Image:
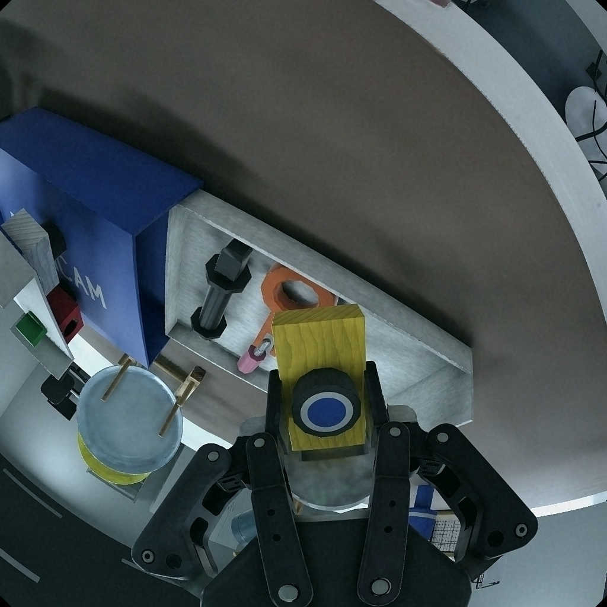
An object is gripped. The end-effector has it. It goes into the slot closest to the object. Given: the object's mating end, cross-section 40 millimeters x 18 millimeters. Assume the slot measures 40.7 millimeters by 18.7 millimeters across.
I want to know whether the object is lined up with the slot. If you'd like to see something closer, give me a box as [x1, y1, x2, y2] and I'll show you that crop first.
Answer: [190, 260, 430, 500]
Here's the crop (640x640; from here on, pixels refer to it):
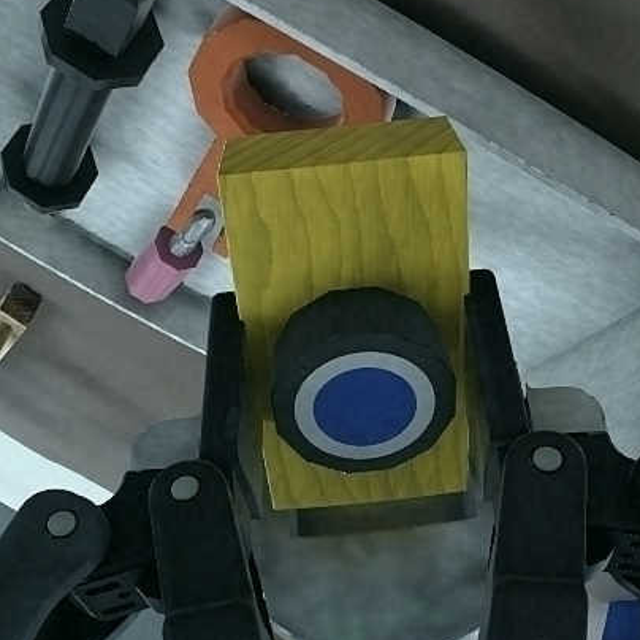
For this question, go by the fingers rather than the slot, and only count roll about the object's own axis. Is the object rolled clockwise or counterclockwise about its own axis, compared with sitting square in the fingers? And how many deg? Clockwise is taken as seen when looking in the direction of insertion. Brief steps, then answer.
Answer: Across its leading end, its midline runs from (274, 481) to (460, 463)
Square in the fingers, that would run from (274, 479) to (460, 465)
So it's rolled about 2° counterclockwise
Answer: 2° counterclockwise
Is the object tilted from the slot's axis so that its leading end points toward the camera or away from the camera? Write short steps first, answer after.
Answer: Leading end at (367, 473)
50 mm back along its center line: (351, 277)
If it were straight, that would be at (358, 367)
The difference has a component of 104.7 px away from the camera
At about 4.94 px/mm, that's 104.7 / 4.94 = 21.2 mm
Its rear end leans asin(21.2 / 50) = 25° that way, so its leading end points toward the camera
Answer: toward
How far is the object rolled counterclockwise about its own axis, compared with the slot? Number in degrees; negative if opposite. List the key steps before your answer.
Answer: Across its leading end, its midline runs from (274, 481) to (460, 463)
Matched to the slot, that would run from (274, 481) to (460, 463)
So it's rolled about 0°
Answer: 0
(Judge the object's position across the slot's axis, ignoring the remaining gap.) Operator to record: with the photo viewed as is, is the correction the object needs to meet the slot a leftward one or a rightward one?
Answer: Rightward
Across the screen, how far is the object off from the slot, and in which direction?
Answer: 2.4 mm to the left
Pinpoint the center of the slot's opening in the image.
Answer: (379, 490)
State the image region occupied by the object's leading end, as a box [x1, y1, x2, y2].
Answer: [273, 436, 467, 511]
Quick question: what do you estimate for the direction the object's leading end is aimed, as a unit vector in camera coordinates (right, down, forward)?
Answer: [0.10, 0.95, 0.31]
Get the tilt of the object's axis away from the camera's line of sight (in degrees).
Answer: 45
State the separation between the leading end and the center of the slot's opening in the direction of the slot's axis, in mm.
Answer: 6.6
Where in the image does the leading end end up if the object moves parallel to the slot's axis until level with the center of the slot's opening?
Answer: (368, 483)
